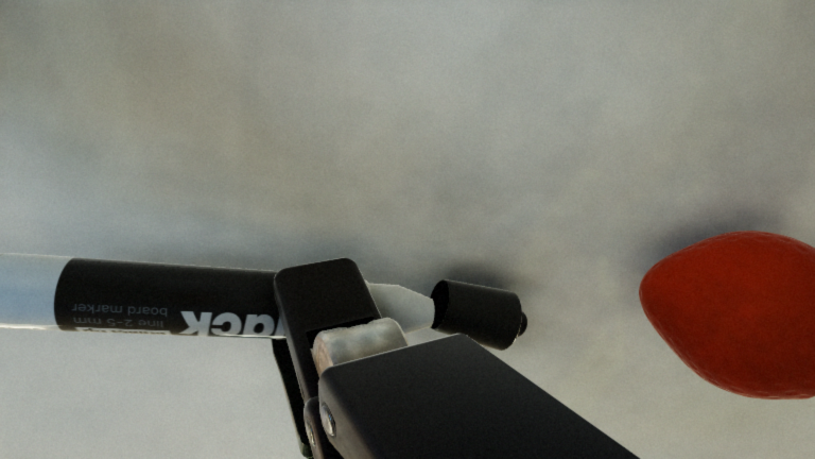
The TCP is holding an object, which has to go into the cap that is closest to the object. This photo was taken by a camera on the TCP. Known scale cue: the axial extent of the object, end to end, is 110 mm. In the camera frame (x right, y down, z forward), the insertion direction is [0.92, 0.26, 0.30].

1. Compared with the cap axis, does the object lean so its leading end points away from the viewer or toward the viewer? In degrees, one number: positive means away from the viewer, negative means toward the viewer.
-6

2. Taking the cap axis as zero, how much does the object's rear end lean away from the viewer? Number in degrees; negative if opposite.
6

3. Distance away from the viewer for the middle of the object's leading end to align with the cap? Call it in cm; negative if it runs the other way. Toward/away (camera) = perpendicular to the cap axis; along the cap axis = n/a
0.6

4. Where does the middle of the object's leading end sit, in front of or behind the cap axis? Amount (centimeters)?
In front, 0.6 cm

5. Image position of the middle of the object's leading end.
[430, 312]

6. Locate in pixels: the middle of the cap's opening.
[438, 304]

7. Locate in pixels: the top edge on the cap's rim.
[443, 280]

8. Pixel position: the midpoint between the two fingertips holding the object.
[307, 294]

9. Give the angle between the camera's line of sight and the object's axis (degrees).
74°

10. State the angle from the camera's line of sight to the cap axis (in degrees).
67°

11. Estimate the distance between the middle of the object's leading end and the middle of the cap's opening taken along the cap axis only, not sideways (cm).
0.4 cm

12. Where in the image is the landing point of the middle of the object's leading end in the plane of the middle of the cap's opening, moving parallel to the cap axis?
[443, 315]

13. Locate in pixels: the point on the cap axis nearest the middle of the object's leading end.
[425, 301]

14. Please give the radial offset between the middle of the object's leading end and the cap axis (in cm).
0.7 cm
